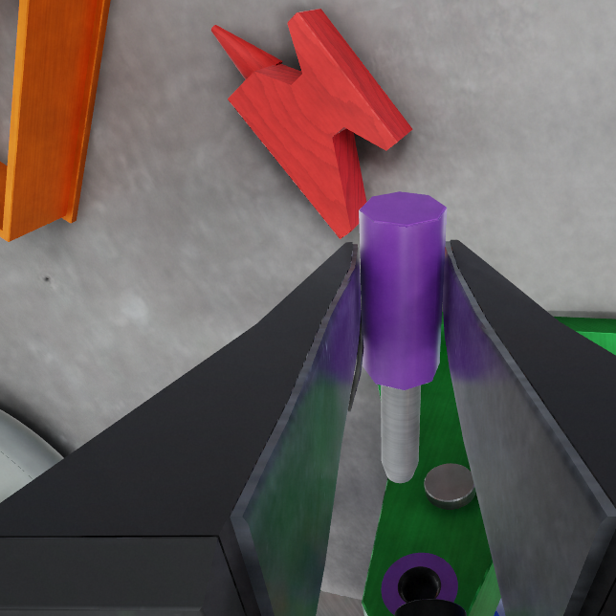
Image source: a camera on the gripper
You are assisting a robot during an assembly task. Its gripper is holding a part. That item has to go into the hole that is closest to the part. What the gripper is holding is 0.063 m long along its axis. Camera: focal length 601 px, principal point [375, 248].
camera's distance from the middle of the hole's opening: 16.1 cm
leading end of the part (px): [399, 473]

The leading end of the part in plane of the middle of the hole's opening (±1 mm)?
no
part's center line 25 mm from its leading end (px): [400, 382]
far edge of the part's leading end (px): [397, 461]
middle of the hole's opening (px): [419, 586]
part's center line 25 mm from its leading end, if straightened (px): [381, 377]

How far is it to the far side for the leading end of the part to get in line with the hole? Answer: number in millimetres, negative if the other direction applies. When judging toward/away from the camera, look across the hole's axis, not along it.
-2.7

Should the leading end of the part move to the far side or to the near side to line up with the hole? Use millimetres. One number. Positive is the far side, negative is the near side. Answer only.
-2.7
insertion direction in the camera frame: [0.17, 0.92, 0.36]
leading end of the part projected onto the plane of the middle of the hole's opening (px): [419, 575]

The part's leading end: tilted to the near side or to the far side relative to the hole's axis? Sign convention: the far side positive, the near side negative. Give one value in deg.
6

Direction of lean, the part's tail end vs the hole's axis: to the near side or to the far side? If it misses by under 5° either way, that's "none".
near side
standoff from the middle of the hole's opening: 31.1 mm
